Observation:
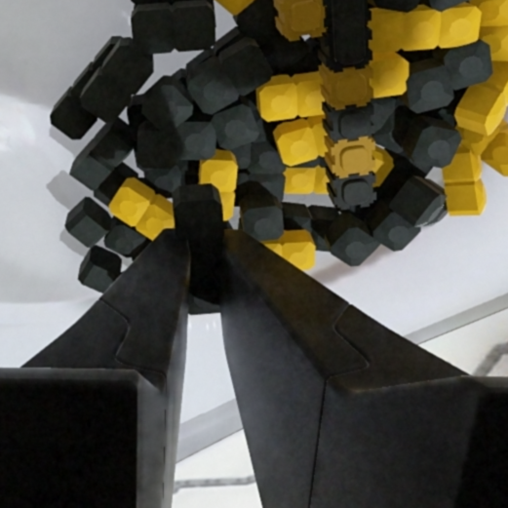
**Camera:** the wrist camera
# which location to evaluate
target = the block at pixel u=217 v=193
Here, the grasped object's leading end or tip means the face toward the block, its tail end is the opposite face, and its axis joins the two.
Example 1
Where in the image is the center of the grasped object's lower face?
[199, 240]
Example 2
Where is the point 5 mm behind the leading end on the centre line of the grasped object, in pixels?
[201, 255]
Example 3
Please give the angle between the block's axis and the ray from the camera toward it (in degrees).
29 deg
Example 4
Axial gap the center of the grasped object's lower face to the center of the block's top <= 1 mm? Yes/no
no
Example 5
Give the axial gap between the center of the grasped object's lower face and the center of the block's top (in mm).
16.9 mm
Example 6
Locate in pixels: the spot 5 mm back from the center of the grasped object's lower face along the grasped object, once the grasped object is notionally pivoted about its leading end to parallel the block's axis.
[201, 256]
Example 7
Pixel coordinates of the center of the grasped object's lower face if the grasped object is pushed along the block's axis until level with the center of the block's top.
[194, 196]
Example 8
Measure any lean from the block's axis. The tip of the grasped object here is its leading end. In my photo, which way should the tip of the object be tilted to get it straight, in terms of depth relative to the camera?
Toward the camera
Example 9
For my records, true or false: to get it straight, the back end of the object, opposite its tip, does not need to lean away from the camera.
False
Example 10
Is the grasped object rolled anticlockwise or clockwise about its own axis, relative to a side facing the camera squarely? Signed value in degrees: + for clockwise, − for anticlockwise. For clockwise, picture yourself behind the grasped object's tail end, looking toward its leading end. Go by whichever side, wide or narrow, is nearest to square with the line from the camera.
+3
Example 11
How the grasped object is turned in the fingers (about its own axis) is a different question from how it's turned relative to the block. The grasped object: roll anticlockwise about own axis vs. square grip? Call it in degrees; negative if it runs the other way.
+7
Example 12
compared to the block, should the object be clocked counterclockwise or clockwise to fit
clockwise
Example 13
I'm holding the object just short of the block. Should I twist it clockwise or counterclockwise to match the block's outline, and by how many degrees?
Clockwise, 8 degrees.
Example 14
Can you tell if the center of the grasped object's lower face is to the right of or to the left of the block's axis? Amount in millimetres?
left, 5.0 mm
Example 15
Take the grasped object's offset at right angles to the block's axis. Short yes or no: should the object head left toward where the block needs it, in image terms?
No
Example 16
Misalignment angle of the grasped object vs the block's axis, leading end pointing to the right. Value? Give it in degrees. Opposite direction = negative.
-1
